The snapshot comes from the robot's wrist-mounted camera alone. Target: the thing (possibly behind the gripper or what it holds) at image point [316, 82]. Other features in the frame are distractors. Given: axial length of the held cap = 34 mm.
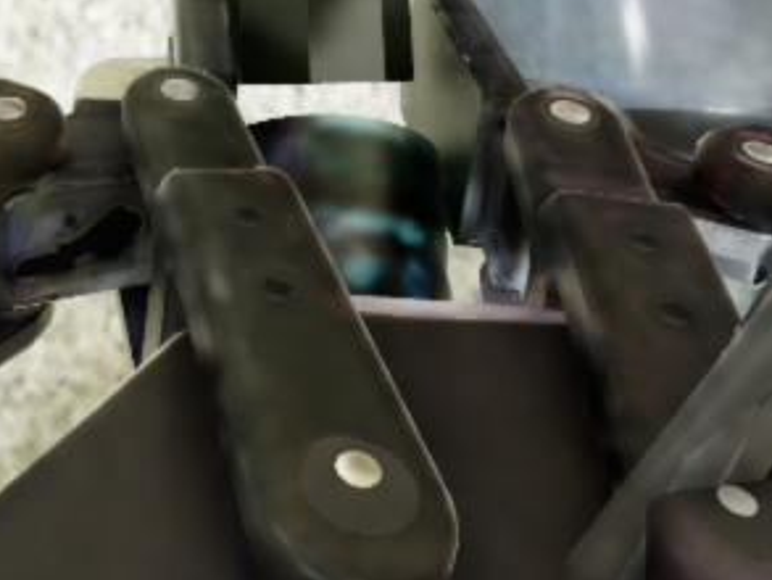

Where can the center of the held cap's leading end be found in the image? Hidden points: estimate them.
[321, 161]
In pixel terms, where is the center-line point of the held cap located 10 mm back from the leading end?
[324, 234]
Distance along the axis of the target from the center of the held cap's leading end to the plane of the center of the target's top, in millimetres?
10.6 mm
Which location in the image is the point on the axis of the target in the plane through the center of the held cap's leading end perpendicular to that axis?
[319, 162]
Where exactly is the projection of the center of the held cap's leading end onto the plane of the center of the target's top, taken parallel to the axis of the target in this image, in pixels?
[318, 82]
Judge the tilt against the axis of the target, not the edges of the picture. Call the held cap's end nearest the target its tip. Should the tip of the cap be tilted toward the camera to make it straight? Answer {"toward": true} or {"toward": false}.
{"toward": true}
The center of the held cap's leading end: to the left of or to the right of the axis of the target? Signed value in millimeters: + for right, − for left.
+0.3
